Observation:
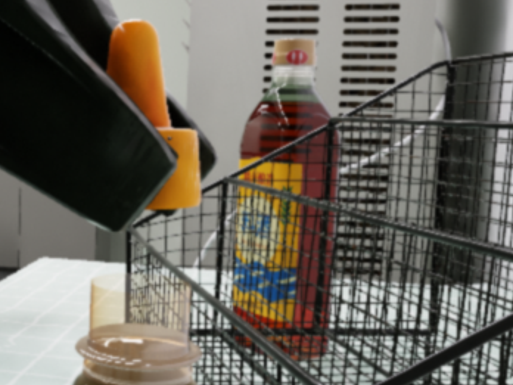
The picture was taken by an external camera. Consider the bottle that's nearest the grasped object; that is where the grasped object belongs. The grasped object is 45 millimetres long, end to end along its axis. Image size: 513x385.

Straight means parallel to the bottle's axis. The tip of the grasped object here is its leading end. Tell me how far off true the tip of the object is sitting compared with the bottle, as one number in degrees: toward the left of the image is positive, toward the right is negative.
-2°

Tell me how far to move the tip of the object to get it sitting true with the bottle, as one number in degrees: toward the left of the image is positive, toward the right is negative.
2°

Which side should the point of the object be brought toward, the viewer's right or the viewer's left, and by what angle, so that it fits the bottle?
The viewer's left, 2°

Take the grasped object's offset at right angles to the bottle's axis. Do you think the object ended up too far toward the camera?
Yes

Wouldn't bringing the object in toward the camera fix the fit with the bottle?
No

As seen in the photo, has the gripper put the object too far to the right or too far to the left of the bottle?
It has put it too far to the left.

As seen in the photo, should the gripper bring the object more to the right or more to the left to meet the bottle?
It should bring it more to the right.
